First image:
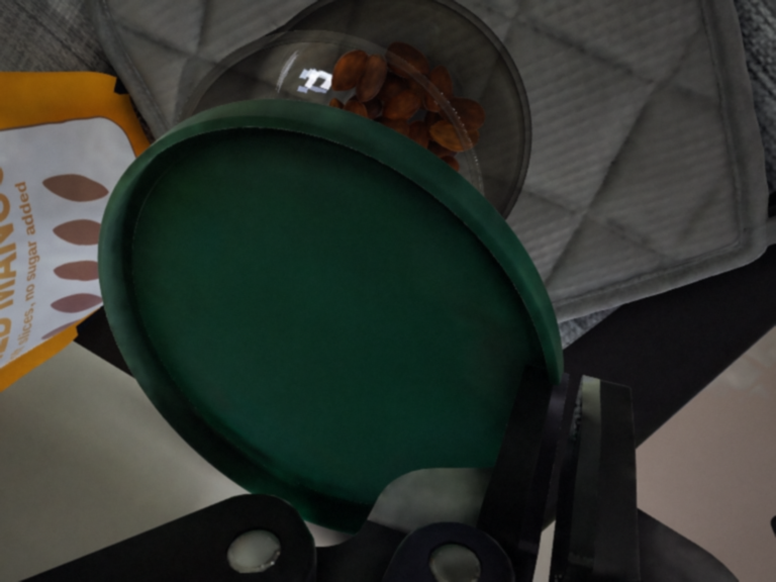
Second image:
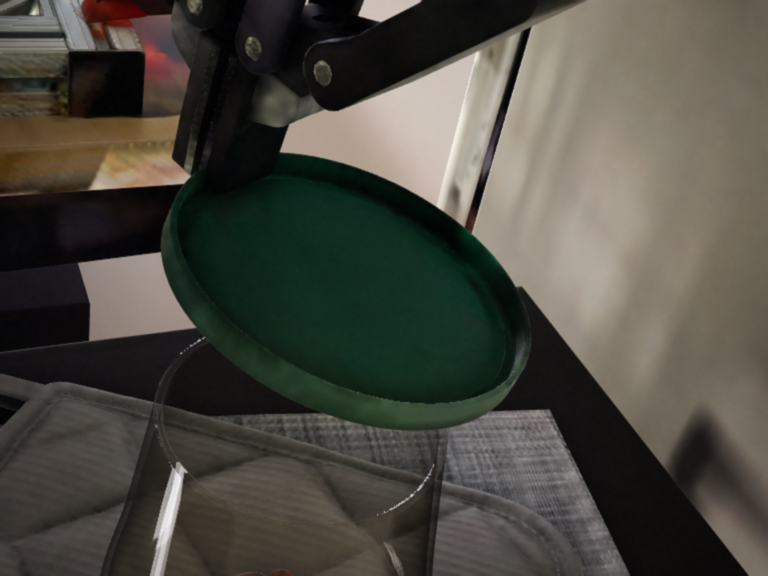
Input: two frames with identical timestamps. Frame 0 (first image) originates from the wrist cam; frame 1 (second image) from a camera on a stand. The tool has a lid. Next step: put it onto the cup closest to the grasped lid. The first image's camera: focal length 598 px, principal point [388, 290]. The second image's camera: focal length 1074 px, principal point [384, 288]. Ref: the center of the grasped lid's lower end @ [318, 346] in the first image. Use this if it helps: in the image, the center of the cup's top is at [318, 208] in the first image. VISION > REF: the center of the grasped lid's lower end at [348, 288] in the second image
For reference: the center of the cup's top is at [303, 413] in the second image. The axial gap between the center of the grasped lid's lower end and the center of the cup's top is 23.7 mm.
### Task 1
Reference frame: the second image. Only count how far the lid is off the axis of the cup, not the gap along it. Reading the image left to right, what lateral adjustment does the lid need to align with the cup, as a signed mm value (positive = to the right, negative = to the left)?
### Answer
-4 mm
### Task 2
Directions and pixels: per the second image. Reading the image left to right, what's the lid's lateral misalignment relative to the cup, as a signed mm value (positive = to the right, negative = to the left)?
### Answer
+4 mm
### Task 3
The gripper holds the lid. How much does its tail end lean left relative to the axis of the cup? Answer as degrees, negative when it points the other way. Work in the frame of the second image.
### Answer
-13
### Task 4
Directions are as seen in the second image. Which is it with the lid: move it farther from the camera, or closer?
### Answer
Move it closer to the camera, 20 mm.
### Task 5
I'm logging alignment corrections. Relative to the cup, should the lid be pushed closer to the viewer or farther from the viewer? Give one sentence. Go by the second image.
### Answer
It should be pushed closer to the viewer.
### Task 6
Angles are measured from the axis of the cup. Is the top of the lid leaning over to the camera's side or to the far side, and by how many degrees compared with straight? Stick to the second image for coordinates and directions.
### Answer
To the far side, 2 degrees.
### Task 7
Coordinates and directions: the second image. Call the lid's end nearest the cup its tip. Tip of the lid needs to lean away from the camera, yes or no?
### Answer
Yes
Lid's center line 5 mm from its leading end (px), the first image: [305, 362]
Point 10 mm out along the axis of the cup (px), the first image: [303, 223]
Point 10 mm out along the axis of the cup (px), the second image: [310, 382]
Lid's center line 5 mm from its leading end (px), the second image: [356, 272]
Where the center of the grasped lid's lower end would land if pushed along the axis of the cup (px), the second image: [332, 361]
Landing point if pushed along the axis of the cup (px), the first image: [349, 294]
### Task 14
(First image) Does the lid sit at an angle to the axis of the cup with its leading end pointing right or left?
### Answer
Right
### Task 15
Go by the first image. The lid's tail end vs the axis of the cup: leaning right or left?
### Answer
Left
